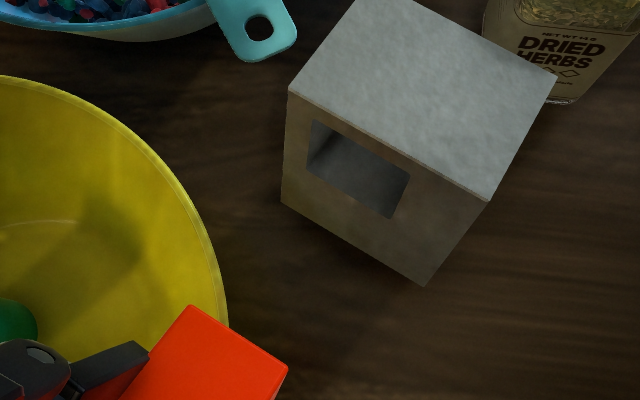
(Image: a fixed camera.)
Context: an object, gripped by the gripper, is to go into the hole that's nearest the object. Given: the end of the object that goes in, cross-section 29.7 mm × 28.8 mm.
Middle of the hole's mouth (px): (353, 172)
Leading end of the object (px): (232, 356)
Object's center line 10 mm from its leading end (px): (209, 388)
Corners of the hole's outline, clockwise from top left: (312, 117), (411, 174), (390, 220), (305, 170)
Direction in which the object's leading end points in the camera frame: [0.47, -0.64, 0.61]
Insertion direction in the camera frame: [0.52, -0.76, 0.39]
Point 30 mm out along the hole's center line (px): (297, 255)
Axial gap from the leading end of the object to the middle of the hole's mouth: 0.061 m
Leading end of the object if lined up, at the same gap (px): (231, 353)
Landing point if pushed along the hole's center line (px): (352, 178)
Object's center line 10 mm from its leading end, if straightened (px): (209, 391)
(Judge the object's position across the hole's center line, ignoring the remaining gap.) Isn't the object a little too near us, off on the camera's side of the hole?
No
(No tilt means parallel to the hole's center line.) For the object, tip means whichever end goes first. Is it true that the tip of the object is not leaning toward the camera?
Yes
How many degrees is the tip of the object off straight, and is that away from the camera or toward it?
14°, away from the camera
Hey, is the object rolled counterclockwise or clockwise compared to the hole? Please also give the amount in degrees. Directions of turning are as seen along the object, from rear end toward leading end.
1 deg clockwise
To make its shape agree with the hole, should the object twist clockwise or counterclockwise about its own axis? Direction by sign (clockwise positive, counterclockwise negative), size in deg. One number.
-1
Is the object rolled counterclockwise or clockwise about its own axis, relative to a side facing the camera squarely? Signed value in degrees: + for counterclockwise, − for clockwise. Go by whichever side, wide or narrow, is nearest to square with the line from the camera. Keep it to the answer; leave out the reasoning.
7
